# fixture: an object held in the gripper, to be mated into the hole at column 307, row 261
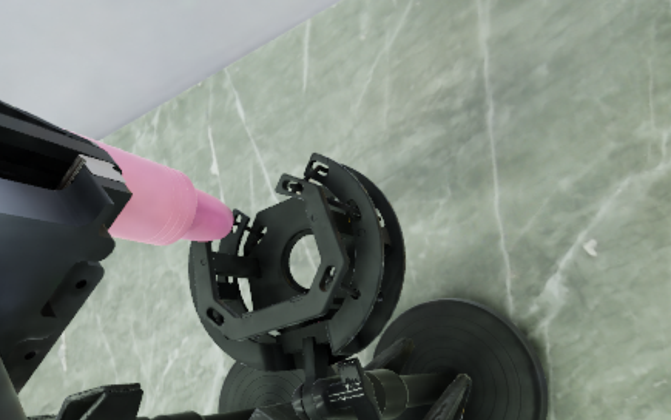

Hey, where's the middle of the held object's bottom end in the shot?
(220, 222)

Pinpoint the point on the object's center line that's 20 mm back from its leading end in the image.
(192, 214)

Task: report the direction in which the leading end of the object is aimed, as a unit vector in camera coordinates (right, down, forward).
[0.59, 0.23, 0.77]

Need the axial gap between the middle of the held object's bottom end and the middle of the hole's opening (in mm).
53.5

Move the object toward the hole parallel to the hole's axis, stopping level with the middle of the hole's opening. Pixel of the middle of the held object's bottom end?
(282, 238)

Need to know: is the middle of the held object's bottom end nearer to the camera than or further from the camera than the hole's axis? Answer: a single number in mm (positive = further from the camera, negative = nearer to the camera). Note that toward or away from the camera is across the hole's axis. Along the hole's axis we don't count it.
17.9

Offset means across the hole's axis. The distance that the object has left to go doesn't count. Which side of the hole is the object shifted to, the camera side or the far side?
The far side, 17.9 mm.

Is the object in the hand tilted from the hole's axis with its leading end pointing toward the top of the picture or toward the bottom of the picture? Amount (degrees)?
1° down

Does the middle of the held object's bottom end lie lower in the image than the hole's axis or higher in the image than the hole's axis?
higher

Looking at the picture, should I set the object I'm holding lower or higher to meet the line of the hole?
lower
